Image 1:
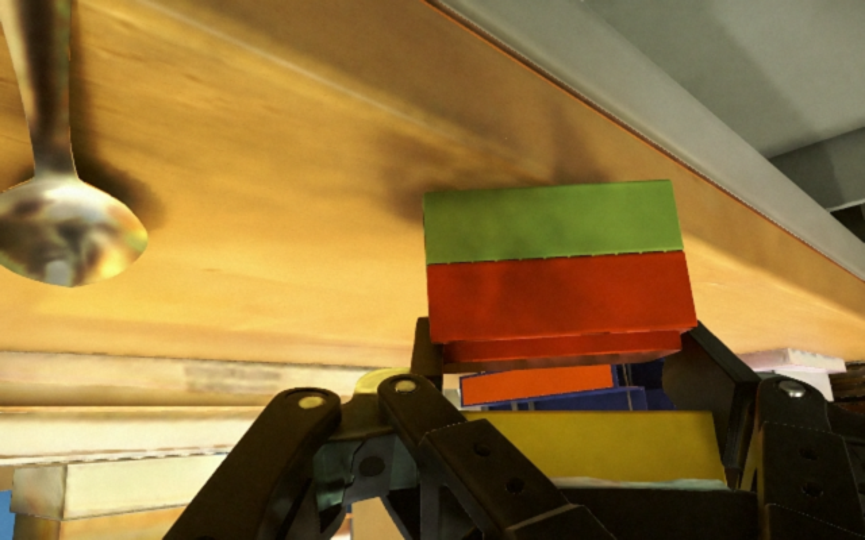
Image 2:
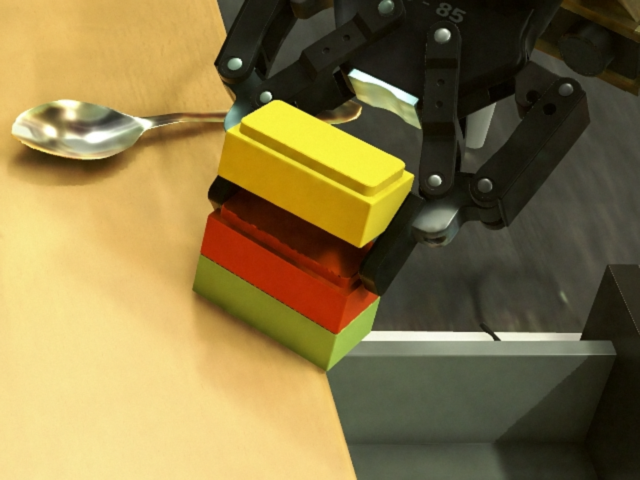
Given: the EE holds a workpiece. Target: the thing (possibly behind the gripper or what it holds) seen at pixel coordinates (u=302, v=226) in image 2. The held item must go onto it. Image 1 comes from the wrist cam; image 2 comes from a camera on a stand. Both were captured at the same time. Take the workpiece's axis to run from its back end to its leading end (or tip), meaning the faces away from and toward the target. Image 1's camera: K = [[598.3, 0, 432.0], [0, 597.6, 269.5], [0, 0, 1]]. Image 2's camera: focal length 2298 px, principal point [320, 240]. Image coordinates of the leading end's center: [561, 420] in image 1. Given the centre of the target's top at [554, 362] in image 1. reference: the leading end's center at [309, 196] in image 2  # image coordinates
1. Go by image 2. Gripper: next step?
Tilt the workpiece's back end 8° nearer to the camera, pivoting on its leading end. Then slide it straight on.

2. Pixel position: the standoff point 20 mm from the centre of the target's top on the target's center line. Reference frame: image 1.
[563, 442]

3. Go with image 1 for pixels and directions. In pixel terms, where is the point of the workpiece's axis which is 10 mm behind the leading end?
[564, 462]

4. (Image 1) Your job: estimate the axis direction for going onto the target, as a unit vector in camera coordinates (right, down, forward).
[-0.06, -0.96, 0.27]

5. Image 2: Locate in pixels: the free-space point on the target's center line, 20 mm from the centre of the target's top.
[312, 185]

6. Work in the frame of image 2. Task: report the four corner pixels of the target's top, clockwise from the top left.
[218, 205], [259, 174], [386, 248], [347, 281]

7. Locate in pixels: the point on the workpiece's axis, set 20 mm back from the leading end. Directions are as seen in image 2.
[321, 150]

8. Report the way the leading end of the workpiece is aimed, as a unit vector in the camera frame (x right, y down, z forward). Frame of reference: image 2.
[-0.21, 0.83, 0.52]

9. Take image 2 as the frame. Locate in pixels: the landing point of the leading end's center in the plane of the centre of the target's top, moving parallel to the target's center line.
[302, 226]

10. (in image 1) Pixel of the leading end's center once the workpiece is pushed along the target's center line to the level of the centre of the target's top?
[554, 362]
